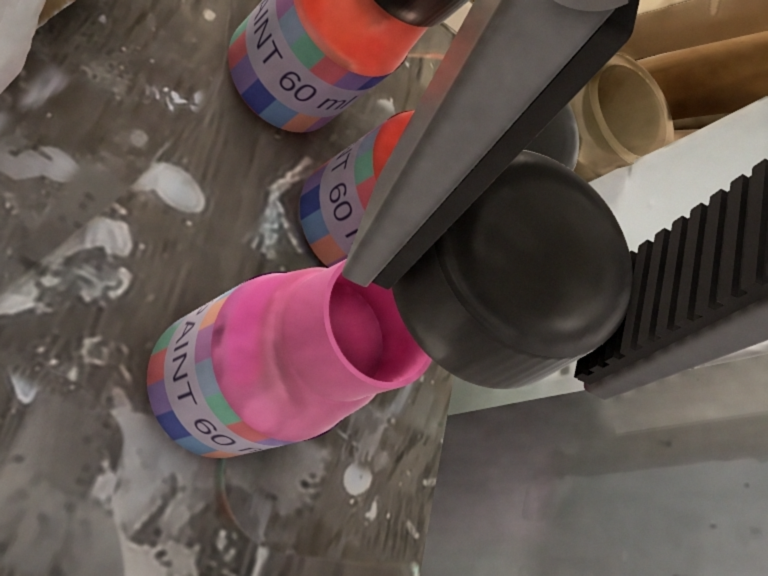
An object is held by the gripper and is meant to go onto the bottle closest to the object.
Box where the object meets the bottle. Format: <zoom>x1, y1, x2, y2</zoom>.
<zoom>220, 110, 620, 510</zoom>
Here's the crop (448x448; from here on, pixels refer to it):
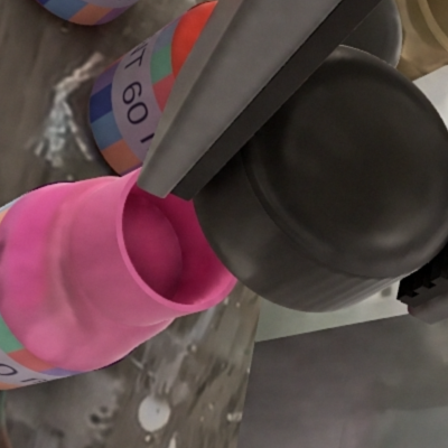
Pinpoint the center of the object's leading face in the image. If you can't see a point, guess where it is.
(299, 199)
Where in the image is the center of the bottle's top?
(183, 233)
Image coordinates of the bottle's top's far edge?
(238, 212)
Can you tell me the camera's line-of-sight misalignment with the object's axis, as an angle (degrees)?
36°
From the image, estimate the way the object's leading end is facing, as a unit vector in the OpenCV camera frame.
[-0.36, 0.37, 0.86]
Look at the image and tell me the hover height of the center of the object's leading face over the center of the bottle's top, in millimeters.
31.6 mm
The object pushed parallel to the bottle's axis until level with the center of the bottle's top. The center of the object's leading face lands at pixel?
(179, 244)
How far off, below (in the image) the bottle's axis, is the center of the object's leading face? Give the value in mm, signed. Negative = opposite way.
1.5
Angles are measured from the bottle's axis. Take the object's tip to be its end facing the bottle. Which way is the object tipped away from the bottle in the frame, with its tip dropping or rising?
dropping
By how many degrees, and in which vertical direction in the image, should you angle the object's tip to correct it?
11° up
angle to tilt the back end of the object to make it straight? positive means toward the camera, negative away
-10°
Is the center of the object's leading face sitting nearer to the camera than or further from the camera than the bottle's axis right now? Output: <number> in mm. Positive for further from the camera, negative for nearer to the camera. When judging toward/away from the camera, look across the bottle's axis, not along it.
-1.7
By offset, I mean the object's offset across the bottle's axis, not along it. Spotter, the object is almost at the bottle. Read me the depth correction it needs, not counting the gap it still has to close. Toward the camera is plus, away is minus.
-1.7 mm
